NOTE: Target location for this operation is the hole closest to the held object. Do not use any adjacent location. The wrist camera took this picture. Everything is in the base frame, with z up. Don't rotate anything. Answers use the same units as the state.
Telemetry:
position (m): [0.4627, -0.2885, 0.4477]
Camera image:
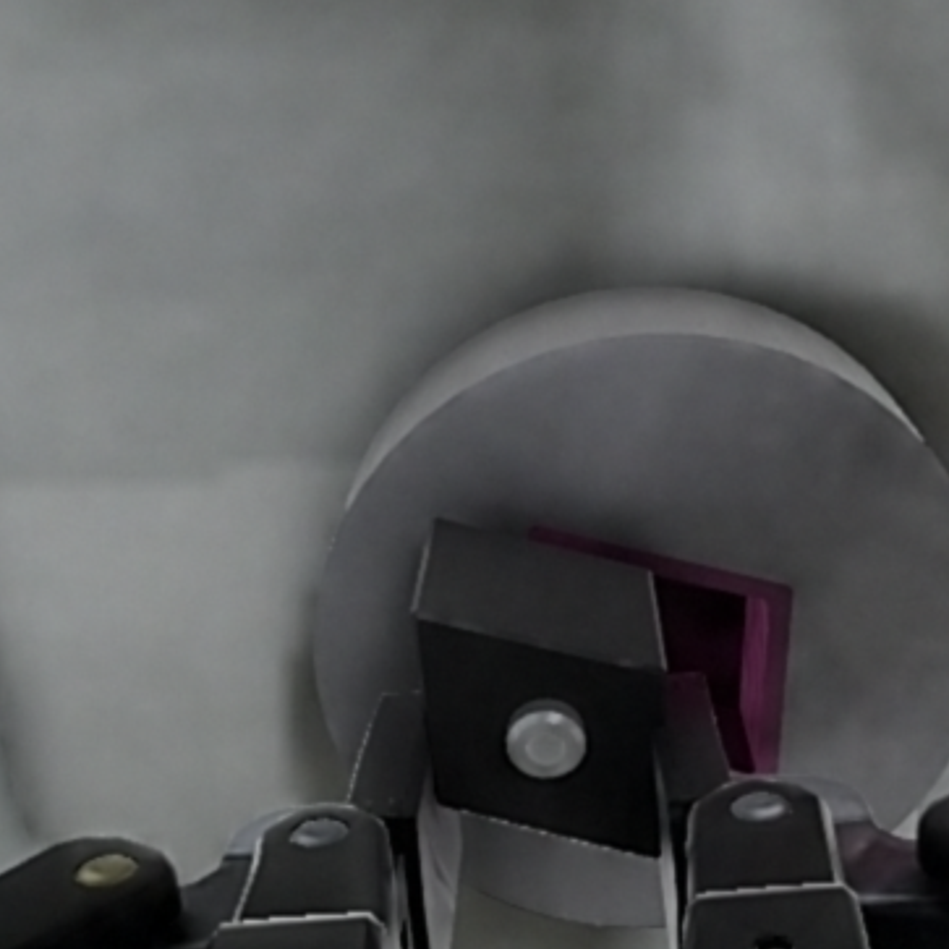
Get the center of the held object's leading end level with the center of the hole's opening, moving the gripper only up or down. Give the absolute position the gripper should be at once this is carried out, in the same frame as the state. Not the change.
[0.4627, -0.2885, 0.4435]
